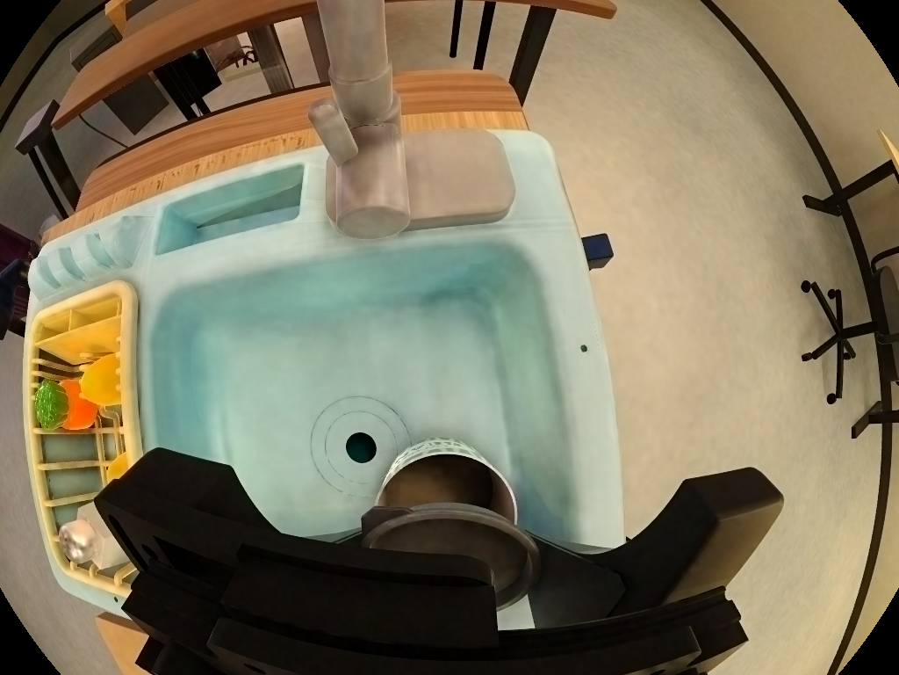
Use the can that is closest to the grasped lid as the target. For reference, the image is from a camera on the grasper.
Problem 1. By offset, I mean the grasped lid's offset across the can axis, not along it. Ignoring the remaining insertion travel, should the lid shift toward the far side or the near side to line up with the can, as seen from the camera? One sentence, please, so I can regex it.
It should shift toward the near side.

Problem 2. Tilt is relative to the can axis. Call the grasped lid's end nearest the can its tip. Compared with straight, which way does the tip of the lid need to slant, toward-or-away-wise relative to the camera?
Away from the camera

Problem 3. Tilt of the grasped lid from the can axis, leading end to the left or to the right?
Right

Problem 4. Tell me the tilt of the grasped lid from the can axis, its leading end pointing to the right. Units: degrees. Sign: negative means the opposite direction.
10

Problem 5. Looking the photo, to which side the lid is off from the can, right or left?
Left

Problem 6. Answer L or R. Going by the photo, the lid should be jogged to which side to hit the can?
R

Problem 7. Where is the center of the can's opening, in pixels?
(446, 521)

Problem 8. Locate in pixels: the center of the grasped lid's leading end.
(449, 557)

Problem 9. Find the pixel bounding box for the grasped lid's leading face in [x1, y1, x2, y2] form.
[372, 501, 526, 597]

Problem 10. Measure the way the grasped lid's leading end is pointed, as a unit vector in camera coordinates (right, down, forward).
[0.04, -0.25, 0.97]

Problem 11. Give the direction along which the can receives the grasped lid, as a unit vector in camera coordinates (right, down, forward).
[-0.07, 0.17, 0.98]

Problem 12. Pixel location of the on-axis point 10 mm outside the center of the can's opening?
(447, 529)

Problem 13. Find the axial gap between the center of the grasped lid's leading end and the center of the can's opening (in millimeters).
20.9 mm

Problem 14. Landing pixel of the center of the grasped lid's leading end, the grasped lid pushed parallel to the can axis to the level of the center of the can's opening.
(445, 536)
